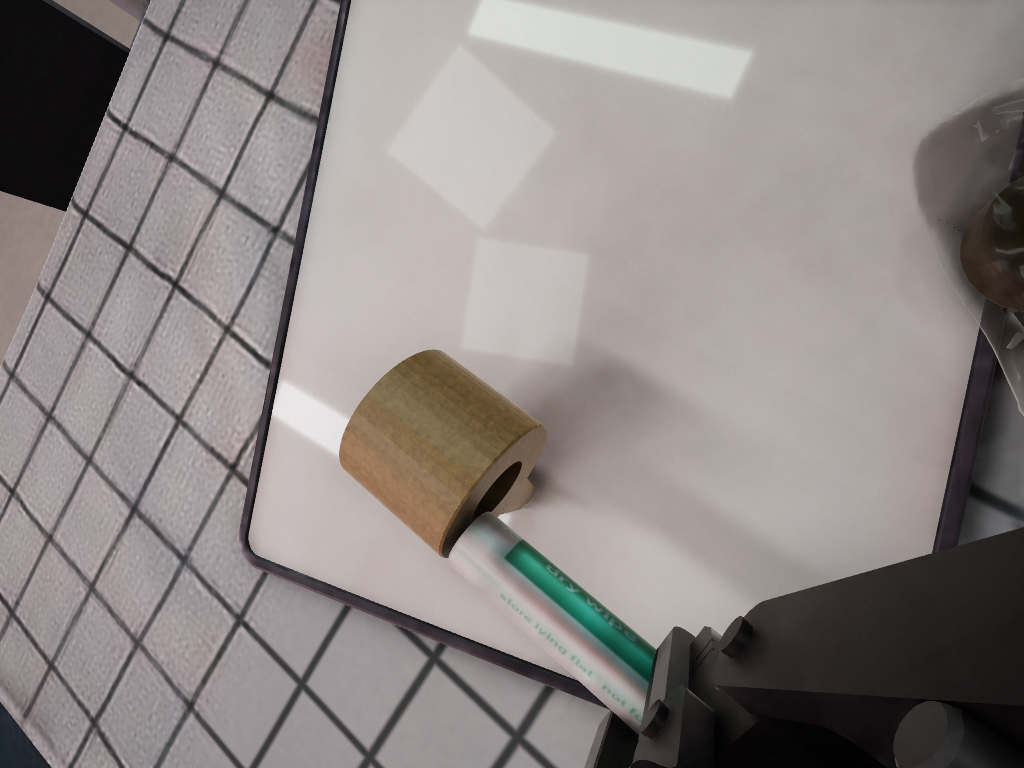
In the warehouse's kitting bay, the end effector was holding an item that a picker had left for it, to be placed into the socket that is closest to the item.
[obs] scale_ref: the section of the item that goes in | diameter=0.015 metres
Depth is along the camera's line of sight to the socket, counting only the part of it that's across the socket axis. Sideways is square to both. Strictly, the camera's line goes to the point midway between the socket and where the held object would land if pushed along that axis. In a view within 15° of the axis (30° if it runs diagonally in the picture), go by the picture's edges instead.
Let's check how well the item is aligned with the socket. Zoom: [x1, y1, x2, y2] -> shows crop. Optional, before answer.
[350, 408, 710, 768]
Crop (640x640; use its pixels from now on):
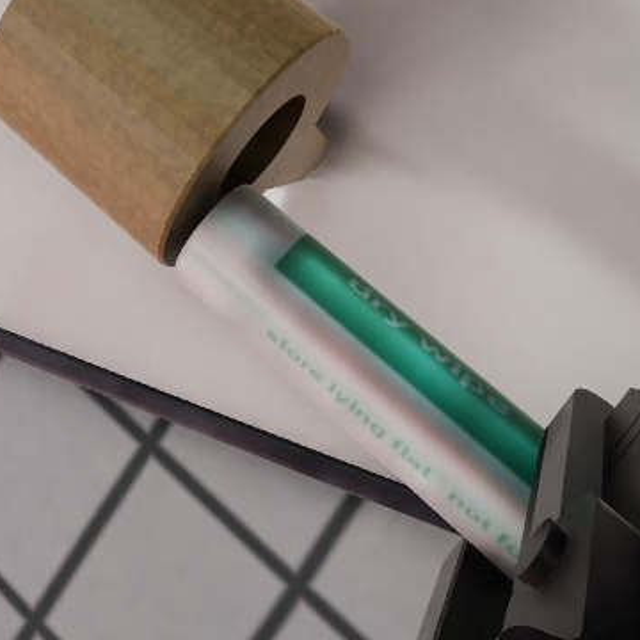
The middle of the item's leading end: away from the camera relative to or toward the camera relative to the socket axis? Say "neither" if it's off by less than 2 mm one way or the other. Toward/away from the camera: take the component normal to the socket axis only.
toward
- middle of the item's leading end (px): [208, 225]
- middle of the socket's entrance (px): [262, 150]
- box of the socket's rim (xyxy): [216, 94, 305, 206]
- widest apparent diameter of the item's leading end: 118 px
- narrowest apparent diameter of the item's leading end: 24 px
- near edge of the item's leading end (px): [197, 219]
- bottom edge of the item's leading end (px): [171, 271]
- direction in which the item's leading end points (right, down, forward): [-0.77, -0.56, 0.31]
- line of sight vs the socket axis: 77°
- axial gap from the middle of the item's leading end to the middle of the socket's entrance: 1 mm
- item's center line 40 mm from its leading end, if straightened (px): [459, 441]
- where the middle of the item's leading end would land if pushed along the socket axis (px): [200, 218]
